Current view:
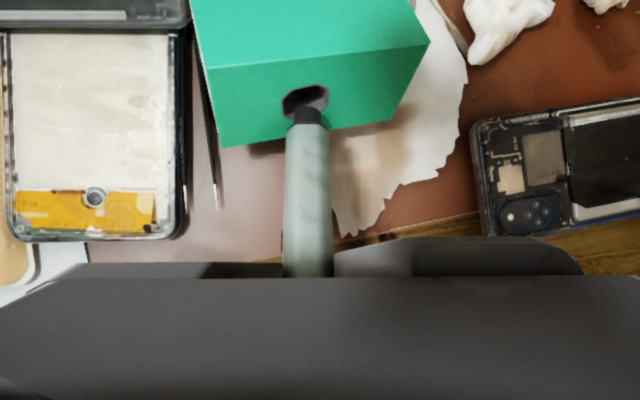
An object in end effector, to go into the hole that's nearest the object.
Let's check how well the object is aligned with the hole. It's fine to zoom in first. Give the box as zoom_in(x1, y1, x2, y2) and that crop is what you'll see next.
zoom_in(200, 30, 430, 260)
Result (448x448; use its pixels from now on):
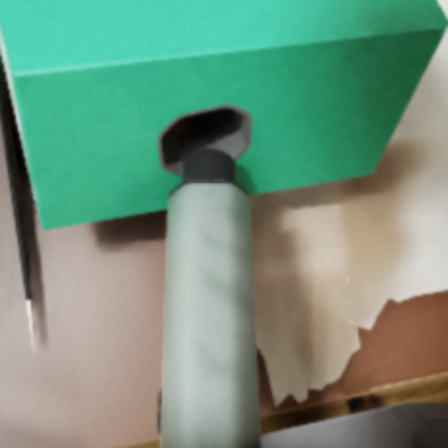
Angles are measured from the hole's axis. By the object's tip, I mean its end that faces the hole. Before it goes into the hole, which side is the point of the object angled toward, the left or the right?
It's angled toward the right.
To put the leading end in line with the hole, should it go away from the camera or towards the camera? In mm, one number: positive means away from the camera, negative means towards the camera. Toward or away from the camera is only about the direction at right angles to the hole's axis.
-5.6
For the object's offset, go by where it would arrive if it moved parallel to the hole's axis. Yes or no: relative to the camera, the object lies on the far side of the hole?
Yes
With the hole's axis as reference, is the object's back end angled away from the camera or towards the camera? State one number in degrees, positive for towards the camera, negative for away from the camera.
9
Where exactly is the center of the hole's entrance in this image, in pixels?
[205, 142]
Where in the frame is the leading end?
[209, 164]
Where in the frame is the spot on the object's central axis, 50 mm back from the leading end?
[210, 378]
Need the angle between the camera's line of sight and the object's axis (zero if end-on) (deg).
47°
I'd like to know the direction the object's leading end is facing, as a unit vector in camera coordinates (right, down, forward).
[-0.02, -0.87, 0.49]
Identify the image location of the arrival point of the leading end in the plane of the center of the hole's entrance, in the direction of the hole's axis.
[207, 159]
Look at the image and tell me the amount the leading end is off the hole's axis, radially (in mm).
5.7 mm
